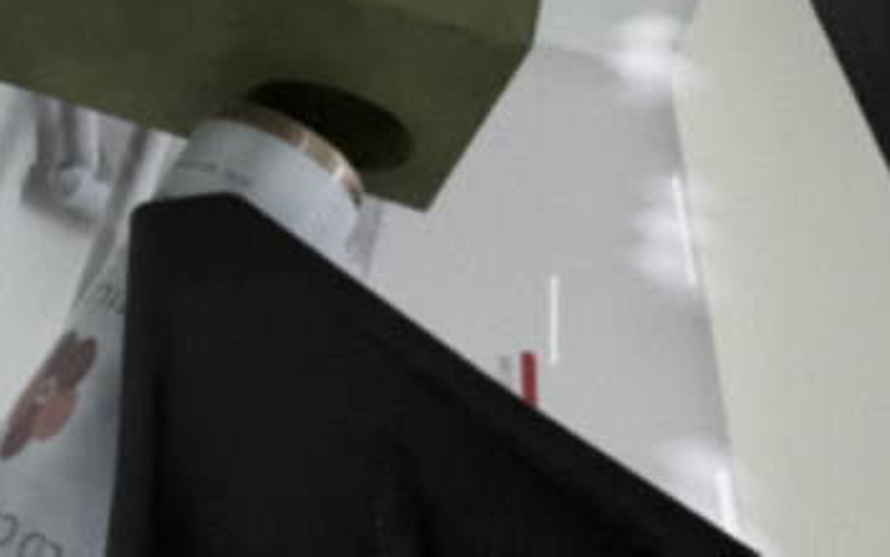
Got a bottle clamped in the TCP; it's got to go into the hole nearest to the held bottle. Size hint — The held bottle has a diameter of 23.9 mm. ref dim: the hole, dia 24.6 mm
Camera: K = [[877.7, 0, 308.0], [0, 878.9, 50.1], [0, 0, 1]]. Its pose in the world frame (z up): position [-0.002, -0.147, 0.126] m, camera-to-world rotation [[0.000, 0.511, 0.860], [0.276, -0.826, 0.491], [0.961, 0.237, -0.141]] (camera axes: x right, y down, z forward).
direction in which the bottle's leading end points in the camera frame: [0.46, -0.74, 0.49]
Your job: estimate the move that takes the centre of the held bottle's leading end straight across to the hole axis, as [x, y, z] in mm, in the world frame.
[2.7, 0.0, 3.7]
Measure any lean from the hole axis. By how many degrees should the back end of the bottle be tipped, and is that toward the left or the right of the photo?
12°, toward the right.
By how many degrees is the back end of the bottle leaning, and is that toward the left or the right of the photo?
12°, toward the left.
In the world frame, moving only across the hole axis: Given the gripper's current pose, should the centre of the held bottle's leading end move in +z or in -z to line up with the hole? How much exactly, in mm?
+z, 4 mm
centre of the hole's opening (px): (327, 128)
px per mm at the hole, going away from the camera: 3.1
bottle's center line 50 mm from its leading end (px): (61, 536)
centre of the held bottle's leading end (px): (288, 154)
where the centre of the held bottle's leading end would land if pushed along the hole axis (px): (301, 113)
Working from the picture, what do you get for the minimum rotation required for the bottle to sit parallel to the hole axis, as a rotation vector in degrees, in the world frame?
[-12, 0, 2]
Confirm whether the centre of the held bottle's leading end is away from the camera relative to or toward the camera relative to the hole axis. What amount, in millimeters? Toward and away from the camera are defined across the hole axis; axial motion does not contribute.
toward, 2 mm
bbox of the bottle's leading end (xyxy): [212, 97, 367, 205]
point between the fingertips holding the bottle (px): (205, 244)
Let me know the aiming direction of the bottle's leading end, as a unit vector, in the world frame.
[0.04, 0.98, 0.20]
